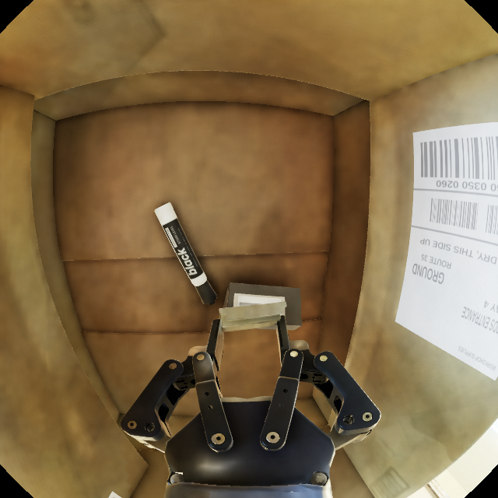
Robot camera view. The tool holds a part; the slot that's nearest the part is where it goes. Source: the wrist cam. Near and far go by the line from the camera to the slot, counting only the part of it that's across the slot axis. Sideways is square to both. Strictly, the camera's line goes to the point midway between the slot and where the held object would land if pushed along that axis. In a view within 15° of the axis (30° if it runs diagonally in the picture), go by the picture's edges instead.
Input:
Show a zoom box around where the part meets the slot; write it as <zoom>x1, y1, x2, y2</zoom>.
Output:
<zoom>150, 240, 290, 380</zoom>
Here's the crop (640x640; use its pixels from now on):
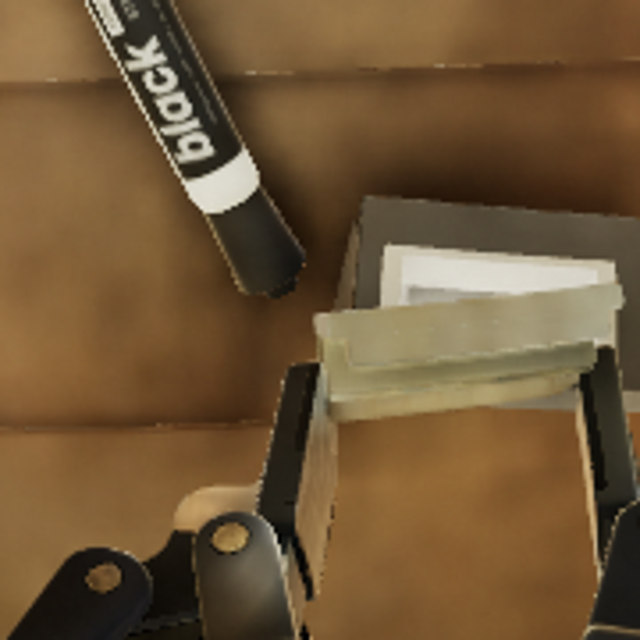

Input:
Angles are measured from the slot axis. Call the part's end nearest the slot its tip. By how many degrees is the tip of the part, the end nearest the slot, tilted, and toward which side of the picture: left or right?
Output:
10° to the left

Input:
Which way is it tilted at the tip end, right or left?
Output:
left

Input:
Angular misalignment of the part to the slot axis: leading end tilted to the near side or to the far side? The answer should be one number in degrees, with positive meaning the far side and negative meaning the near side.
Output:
12

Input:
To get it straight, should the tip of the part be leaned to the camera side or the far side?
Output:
Lean it 12° to the camera side.

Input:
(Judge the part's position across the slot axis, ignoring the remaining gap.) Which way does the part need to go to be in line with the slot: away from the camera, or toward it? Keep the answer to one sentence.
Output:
It needs to go away from the camera.

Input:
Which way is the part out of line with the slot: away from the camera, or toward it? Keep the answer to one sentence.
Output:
It is out of line toward the camera.

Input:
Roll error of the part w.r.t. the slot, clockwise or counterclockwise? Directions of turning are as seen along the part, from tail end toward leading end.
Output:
Counterclockwise
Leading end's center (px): (438, 356)
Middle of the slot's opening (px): (500, 306)
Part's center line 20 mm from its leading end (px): (457, 360)
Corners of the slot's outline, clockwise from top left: (403, 254), (597, 269), (597, 357), (396, 345)
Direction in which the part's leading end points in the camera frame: [-0.17, 0.26, 0.95]

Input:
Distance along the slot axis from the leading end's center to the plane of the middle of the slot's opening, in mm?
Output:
Unclear at this size: about 19 to 43 mm. A closer look would help.
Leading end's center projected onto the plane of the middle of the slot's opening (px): (420, 393)
